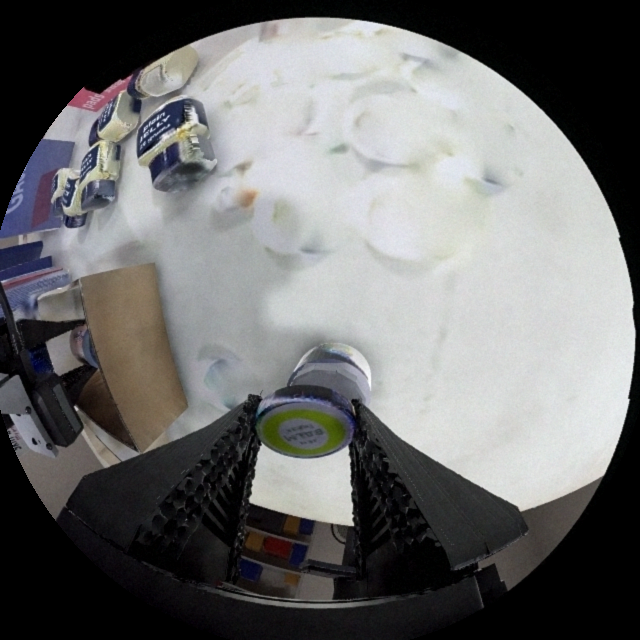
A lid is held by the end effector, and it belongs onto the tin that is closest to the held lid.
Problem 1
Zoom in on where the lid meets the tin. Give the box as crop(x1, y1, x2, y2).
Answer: crop(230, 350, 400, 520)
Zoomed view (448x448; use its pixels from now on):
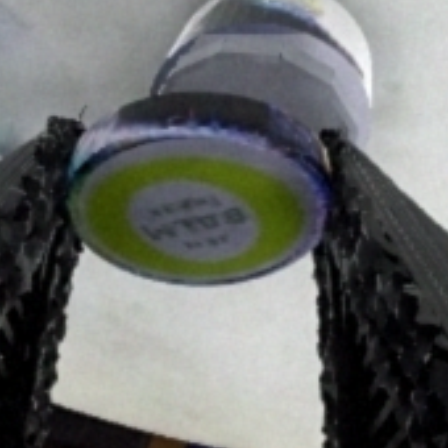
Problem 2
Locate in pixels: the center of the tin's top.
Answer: [250, 142]
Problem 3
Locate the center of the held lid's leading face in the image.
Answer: [198, 187]
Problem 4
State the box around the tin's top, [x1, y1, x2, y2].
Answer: [150, 52, 358, 217]
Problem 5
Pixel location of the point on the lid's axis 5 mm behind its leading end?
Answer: [196, 212]
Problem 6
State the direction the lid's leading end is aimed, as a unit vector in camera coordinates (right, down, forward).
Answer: [0.00, -0.42, 0.91]
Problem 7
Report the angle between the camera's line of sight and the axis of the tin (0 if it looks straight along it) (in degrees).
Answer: 40
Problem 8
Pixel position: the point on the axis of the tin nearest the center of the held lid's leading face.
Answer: [238, 183]
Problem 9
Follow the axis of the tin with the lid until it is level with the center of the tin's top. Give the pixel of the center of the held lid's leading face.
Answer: [213, 147]
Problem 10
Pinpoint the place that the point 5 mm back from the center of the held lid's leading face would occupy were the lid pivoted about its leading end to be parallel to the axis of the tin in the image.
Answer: [190, 209]
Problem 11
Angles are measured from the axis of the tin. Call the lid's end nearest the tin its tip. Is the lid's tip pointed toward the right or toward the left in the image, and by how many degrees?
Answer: Toward the left, 12°
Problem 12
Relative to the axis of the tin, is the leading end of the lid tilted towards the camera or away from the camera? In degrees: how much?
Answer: 4° towards
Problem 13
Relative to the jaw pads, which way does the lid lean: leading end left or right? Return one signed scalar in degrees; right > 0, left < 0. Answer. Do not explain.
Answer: 0
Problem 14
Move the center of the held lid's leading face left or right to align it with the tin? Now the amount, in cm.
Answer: 0.57 cm right
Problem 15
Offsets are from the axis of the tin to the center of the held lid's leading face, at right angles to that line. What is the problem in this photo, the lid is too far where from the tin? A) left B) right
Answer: A
